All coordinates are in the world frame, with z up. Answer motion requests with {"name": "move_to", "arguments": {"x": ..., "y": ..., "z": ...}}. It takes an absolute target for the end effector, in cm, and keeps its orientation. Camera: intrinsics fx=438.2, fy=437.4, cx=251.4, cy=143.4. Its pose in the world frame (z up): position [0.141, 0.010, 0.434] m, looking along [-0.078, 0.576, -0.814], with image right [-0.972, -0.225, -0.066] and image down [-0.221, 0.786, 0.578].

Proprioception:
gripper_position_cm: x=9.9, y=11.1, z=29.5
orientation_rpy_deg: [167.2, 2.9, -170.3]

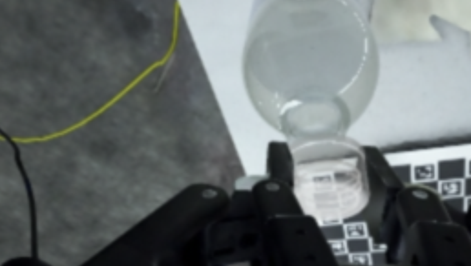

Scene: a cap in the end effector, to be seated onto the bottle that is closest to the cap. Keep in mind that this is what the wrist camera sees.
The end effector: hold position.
{"name": "move_to", "arguments": {"x": 9.9, "y": 11.1, "z": 29.5}}
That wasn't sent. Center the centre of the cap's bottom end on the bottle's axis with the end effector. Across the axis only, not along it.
{"name": "move_to", "arguments": {"x": 10.1, "y": 11.2, "z": 29.5}}
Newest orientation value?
[167.2, 2.9, -170.3]
